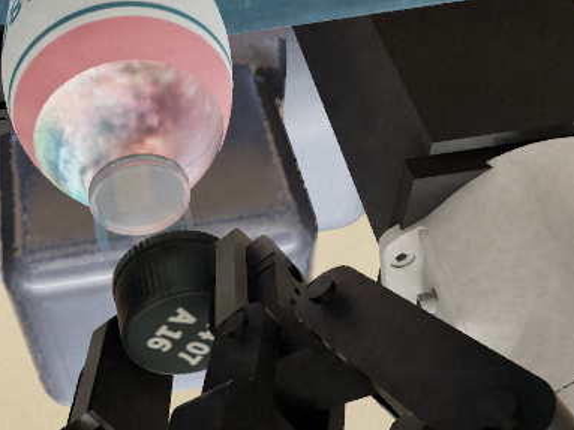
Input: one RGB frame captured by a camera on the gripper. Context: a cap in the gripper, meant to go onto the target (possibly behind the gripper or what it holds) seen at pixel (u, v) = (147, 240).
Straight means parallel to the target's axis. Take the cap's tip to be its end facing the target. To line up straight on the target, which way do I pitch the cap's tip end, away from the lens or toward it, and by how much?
Toward the lens, 6°
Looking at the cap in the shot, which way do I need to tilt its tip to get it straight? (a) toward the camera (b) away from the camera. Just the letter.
a
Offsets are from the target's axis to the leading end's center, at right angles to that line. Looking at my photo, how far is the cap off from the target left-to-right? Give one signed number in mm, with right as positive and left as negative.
+5.2 mm
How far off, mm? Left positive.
-5.2 mm
